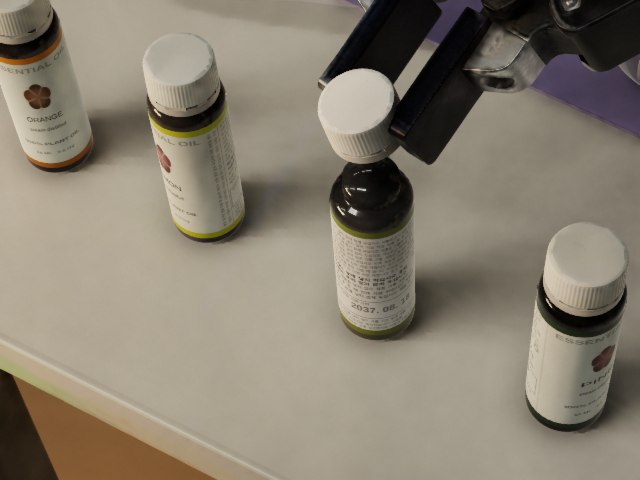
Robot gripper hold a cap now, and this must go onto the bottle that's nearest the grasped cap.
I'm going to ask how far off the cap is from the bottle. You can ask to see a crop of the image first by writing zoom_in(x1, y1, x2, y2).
zoom_in(270, 50, 460, 240)
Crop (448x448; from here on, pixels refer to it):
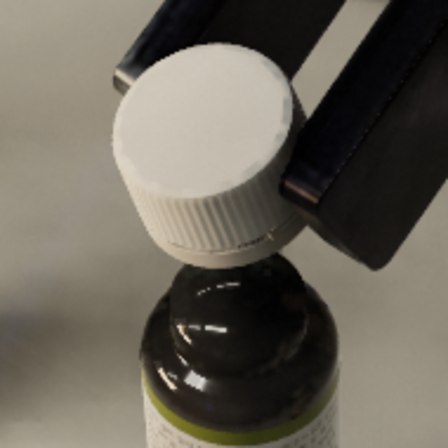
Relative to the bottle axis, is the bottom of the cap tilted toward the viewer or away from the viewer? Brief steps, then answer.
Bottom at [233, 188]
10 mm back along its center line: [210, 138]
If it were straight, that would be at [230, 131]
The difference has a component of 4.6 px toward the viewer
At about 7.09 px/mm, that's 4.6 / 7.09 = 0.6 mm
Its rear end leans asin(0.6 / 10) = 3° that way, so its bottom points away from the viewer
Answer: away
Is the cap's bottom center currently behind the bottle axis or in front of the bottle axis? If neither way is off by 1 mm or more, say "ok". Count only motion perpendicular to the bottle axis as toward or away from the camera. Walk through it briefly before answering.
Bottom at [233, 188], bottle at [237, 297]
Gap along the axis ≈ 20.9 mm
Pushed straight on, it lands at [238, 300]
Its miss has a component of 3.0 px toward the viewer
Scale that way ≈ 6.87 px/mm
Offset = 3.0 / 6.87 = 0.4 mm
Answer: ok
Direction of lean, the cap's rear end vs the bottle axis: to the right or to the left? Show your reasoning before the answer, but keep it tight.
Bottom at [233, 188]
10 mm back along its center line: [210, 138]
If it were straight, that would be at [230, 131]
The difference has a component of 20.1 px to the left
At about 9.14 px/mm, that's 20.1 / 9.14 = 2.2 mm
Its rear end leans asin(2.2 / 10) = 13° that way, so its bottom points to the right
Answer: left
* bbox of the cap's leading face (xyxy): [141, 109, 326, 268]
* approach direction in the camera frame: [0.05, 0.56, 0.82]
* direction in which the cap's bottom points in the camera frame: [0.27, 0.49, 0.83]
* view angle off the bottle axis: 37°
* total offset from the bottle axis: 0.4 mm
